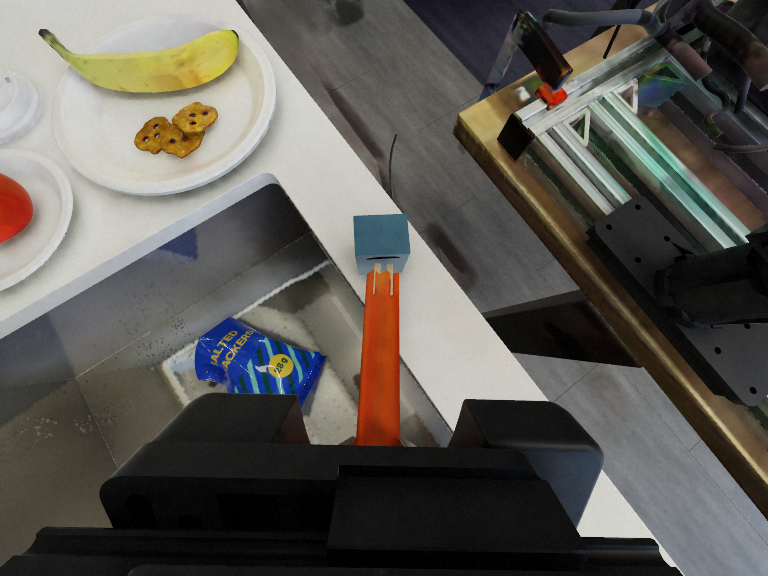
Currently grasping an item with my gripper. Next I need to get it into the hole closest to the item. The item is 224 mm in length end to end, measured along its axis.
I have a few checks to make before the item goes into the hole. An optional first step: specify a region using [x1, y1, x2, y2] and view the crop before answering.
[290, 200, 460, 370]
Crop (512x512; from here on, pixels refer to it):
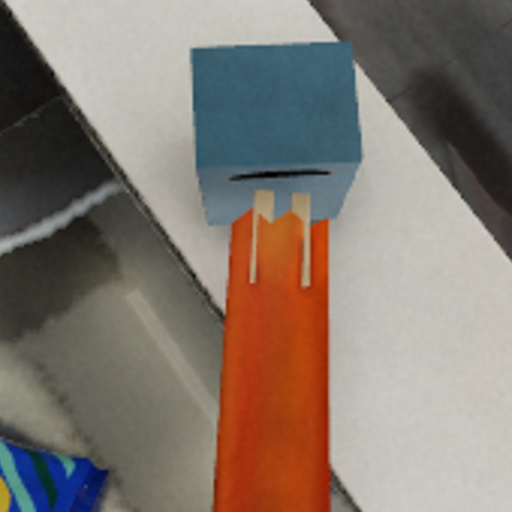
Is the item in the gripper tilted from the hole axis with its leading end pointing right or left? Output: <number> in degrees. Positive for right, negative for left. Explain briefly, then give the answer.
Leading end at (282, 194)
50 mm back along its center line: (276, 371)
If it were straight, that would be at (296, 382)
The difference has a component of 17.8 px left
At about 4.06 px/mm, that's 17.8 / 4.06 = 4.4 mm
Its rear end leans asin(4.4 / 50) = 5° that way, so its leading end points right
Answer: 5
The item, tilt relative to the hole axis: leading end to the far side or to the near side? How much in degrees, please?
17 deg to the far side
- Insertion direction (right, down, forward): [-0.07, -0.98, 0.20]
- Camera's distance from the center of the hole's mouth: 20.0 cm
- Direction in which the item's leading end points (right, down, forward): [0.03, -0.88, 0.47]
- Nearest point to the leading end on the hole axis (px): (281, 190)
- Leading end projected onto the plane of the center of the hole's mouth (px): (281, 178)
